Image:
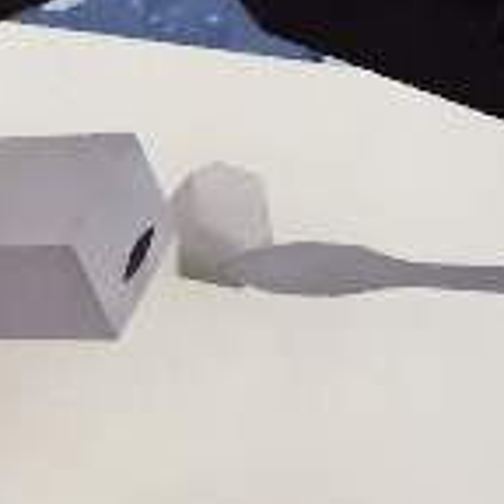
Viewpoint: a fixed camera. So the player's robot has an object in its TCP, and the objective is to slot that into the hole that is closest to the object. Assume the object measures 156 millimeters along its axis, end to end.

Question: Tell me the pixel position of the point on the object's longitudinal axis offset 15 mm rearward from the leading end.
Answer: (356, 272)

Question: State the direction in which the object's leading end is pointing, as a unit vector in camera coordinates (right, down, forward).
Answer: [-0.82, -0.12, 0.57]

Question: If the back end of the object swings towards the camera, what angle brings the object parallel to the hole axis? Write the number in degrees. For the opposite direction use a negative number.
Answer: 2

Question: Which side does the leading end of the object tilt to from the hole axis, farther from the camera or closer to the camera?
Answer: closer

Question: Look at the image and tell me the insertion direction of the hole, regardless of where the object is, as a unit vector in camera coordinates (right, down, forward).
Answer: [-0.79, -0.05, 0.61]

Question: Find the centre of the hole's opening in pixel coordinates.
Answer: (138, 254)

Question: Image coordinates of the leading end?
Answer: (213, 262)

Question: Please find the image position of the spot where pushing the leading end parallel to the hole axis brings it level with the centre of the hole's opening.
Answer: (128, 263)
